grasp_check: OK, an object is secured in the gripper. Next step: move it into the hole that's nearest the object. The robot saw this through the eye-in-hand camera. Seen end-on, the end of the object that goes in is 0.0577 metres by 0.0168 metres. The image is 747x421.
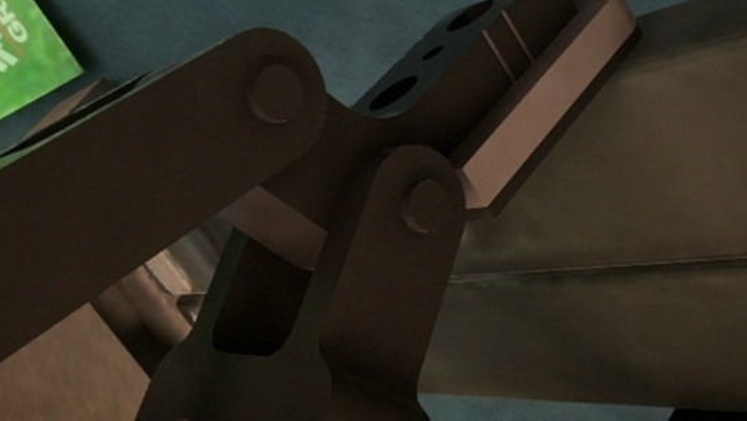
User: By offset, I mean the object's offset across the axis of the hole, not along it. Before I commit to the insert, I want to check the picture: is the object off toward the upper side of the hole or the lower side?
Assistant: It's off toward the upper side in the picture.
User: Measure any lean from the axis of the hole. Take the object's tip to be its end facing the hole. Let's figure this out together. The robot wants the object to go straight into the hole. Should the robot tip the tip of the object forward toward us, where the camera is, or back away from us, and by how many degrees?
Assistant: Forward toward us, 2 degrees.
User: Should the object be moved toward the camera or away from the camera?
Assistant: away from the camera
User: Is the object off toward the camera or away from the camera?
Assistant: toward the camera
